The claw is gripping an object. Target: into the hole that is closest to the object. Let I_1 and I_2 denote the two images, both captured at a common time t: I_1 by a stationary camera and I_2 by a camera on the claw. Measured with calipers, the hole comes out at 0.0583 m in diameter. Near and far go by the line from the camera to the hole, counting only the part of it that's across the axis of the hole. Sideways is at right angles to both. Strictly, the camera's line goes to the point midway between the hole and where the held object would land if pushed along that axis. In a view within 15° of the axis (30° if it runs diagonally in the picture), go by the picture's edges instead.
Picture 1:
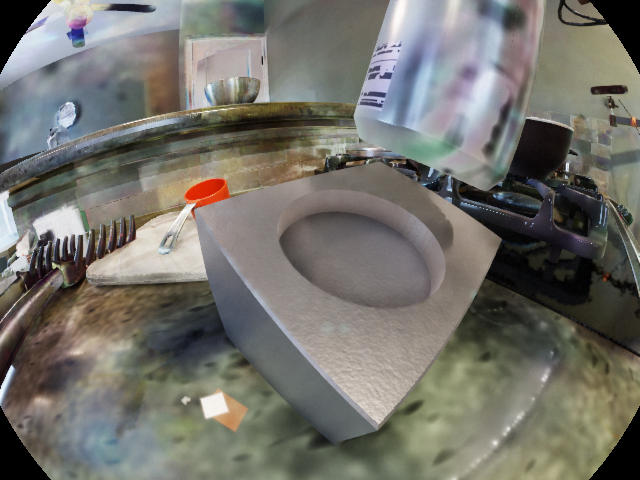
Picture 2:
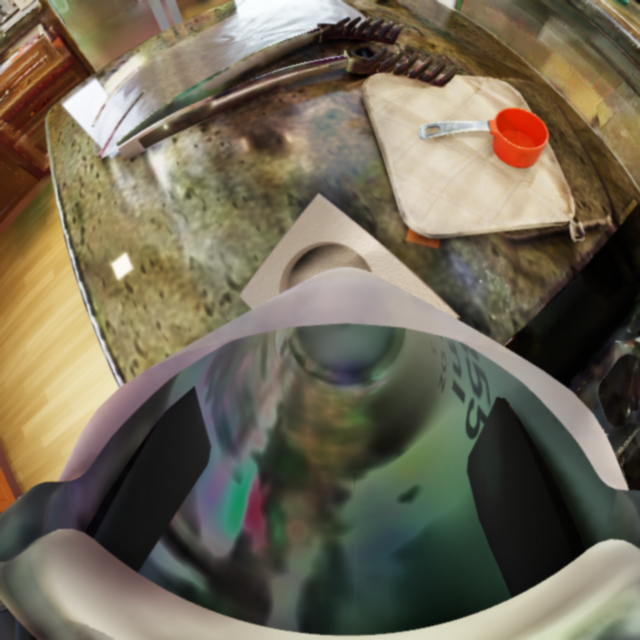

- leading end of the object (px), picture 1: (423,162)
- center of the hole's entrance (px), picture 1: (366,234)
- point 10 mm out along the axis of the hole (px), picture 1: (375,209)
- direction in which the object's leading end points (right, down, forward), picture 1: [-0.27, 0.85, 0.44]
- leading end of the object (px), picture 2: (345,325)
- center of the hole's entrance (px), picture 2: (325,292)
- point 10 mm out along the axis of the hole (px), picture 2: (320,292)
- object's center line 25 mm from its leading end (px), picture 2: (345,337)
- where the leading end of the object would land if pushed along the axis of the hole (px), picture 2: (355,320)
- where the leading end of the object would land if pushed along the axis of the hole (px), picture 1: (402,215)

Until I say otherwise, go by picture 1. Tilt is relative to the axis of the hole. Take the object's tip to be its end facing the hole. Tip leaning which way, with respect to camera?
Toward the camera.

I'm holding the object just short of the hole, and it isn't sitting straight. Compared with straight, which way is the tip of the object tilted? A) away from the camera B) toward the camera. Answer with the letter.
B

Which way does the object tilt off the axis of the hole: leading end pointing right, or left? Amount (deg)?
1° left

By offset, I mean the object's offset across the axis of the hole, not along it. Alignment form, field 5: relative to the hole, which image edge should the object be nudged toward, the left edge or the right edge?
Left edge

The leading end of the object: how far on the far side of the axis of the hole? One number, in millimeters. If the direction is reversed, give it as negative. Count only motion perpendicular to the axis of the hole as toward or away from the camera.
+21

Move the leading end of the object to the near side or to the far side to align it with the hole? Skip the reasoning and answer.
near side

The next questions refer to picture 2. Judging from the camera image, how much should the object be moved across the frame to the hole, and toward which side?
17 mm toward the left

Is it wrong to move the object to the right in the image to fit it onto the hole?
Yes

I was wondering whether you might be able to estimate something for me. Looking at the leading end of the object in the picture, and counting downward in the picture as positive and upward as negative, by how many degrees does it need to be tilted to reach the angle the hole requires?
+5°

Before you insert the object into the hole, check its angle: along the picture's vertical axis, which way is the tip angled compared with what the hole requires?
Up

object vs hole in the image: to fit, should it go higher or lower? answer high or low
high

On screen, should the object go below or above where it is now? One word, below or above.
above
